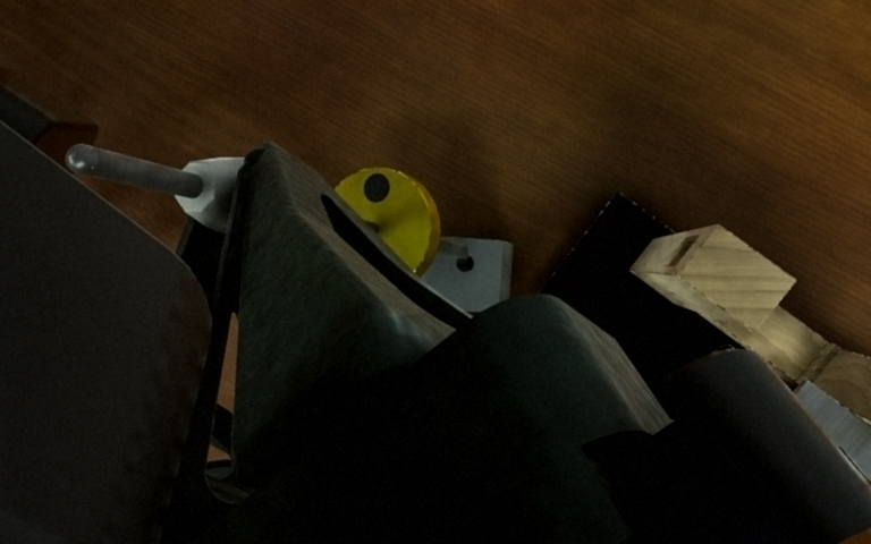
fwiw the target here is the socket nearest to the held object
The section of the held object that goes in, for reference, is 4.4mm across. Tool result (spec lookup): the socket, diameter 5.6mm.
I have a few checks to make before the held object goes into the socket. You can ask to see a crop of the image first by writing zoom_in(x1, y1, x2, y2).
zoom_in(390, 200, 510, 320)
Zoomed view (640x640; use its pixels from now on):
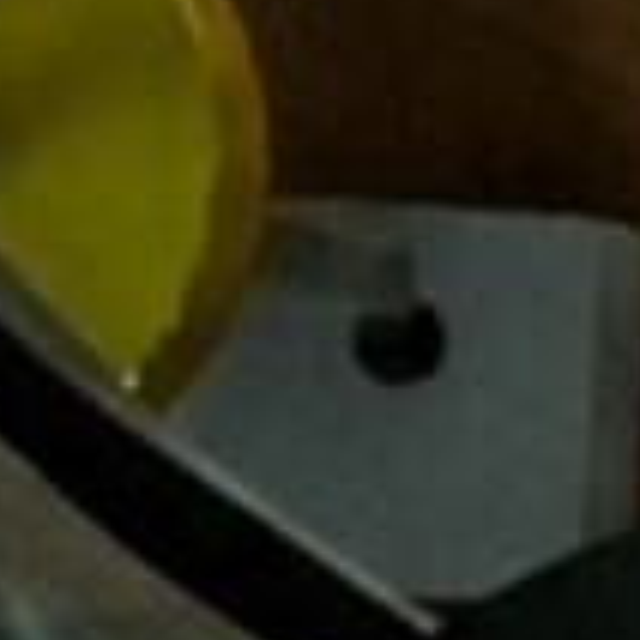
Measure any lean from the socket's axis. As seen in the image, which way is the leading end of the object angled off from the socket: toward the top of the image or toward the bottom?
bottom
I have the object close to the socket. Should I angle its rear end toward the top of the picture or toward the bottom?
Bottom
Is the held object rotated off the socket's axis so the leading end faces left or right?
right
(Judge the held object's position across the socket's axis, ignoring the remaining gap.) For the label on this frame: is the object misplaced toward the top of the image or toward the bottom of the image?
Top
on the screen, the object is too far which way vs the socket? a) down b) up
b
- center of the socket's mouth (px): [398, 340]
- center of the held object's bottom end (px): [403, 281]
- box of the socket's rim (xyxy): [351, 293, 444, 387]
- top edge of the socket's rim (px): [398, 293]
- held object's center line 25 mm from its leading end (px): [242, 242]
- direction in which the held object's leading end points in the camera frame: [0.38, 0.06, 0.92]
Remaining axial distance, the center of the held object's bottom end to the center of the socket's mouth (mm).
Can't tell exactly when looking along the axis: about 0 to 5 mm. A look from the side would settle it.
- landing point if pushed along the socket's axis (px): [406, 282]
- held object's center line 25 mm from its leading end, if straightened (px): [347, 275]
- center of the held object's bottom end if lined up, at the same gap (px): [394, 340]
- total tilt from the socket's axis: 14 degrees
